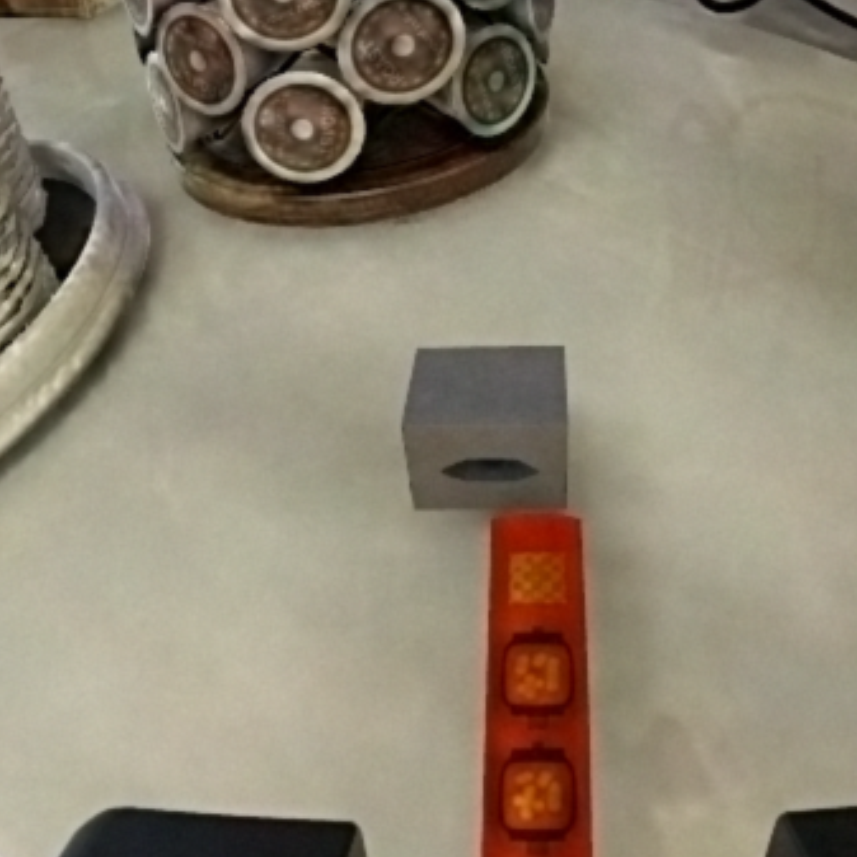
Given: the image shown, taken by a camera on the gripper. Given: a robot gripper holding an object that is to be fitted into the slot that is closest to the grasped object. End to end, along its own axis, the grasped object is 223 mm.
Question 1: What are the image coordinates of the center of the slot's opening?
(490, 470)
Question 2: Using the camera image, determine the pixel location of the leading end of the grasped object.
(536, 517)
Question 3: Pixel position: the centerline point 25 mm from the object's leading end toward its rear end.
(536, 606)
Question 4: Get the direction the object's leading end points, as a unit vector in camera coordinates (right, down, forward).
[0.00, -0.84, 0.54]
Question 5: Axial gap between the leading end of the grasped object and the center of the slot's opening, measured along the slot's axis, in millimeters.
7.3 mm
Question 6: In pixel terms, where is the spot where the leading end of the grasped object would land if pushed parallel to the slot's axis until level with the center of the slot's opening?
(536, 497)
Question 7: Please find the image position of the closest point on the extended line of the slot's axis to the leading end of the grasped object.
(489, 490)
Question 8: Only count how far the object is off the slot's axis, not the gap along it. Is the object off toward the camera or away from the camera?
away from the camera
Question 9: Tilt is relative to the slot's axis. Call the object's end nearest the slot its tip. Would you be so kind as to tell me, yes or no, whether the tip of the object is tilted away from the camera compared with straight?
No
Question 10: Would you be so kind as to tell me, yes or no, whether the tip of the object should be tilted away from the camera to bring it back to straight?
Yes
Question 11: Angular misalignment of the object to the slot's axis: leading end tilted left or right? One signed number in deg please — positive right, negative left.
-1
